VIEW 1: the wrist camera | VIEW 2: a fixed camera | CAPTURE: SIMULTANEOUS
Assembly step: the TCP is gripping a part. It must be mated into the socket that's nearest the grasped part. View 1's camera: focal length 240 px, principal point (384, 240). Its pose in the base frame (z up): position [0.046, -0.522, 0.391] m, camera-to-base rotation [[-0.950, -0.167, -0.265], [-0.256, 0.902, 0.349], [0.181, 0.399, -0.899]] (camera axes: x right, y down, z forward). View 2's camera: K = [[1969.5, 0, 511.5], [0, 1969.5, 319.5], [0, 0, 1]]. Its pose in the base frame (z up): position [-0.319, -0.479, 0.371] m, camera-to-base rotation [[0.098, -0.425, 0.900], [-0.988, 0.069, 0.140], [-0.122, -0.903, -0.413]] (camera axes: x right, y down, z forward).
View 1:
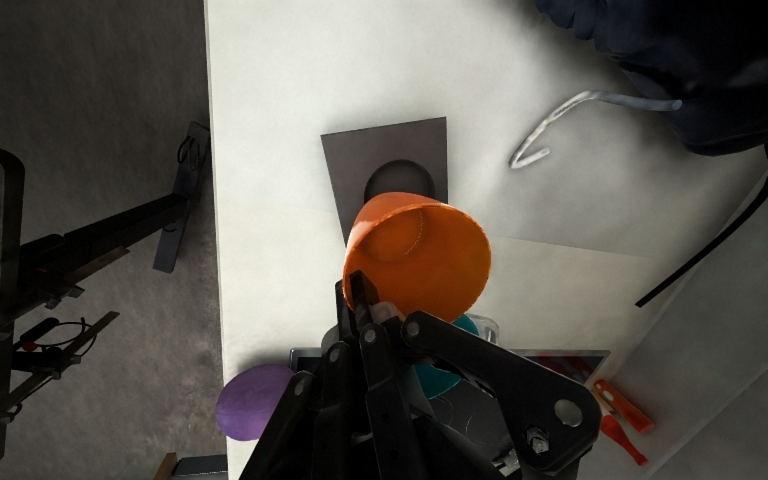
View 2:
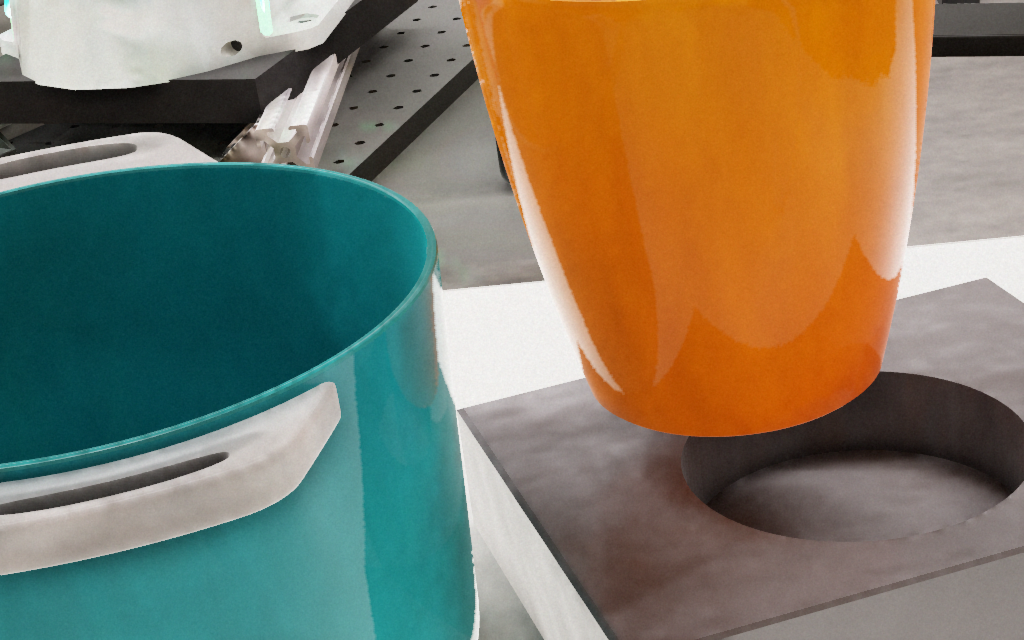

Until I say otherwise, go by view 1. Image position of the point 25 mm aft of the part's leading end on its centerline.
(396, 236)
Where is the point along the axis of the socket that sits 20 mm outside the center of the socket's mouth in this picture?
(406, 204)
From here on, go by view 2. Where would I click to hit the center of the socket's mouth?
(854, 449)
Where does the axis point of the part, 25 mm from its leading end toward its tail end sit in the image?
(722, 239)
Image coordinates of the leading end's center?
(734, 369)
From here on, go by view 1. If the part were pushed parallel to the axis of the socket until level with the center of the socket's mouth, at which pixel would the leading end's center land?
(386, 218)
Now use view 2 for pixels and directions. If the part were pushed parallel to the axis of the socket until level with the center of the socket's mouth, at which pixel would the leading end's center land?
(740, 437)
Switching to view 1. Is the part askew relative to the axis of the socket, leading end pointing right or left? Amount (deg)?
0°
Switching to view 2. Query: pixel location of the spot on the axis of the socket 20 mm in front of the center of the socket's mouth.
(848, 346)
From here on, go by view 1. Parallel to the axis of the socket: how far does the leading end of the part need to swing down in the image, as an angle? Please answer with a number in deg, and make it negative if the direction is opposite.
1
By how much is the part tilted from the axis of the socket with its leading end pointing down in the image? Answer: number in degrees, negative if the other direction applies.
-1
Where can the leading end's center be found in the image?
(389, 224)
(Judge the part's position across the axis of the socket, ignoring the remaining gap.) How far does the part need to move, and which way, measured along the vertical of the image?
17.2 mm toward the top
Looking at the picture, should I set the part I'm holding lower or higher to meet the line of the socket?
higher
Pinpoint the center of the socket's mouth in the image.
(400, 197)
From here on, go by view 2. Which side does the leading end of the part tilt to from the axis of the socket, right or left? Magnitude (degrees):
1° right
